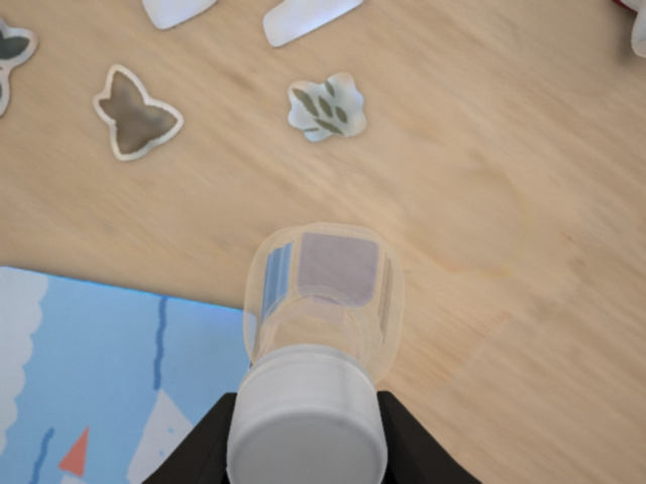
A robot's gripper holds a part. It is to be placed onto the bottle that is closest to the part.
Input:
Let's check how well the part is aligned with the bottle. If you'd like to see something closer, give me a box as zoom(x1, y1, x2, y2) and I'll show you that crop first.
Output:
zoom(190, 224, 450, 484)
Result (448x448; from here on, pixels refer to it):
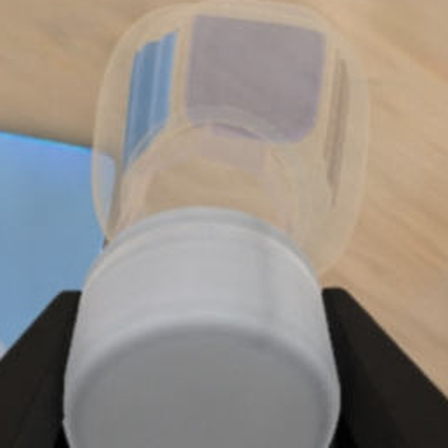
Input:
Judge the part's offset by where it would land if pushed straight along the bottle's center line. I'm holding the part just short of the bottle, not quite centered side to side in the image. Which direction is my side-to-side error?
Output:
Rightward.
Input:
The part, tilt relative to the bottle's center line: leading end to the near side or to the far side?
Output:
near side
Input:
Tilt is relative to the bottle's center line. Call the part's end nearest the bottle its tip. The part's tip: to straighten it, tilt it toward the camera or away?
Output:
Away, by 18.0°.
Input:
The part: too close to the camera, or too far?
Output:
Too far
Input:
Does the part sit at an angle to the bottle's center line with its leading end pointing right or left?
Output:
left
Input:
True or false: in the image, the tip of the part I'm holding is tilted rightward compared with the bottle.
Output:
False
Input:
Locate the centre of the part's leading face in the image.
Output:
(201, 293)
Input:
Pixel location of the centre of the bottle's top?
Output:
(203, 233)
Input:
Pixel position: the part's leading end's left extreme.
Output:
(89, 274)
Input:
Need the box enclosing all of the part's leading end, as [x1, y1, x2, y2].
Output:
[88, 199, 314, 376]
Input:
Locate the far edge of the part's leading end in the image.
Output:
(172, 374)
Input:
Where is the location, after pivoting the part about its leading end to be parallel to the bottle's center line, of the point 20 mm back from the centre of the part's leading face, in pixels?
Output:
(183, 363)
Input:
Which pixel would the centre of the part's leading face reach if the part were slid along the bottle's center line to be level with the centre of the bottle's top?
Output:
(207, 269)
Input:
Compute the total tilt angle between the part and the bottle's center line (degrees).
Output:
20.6°
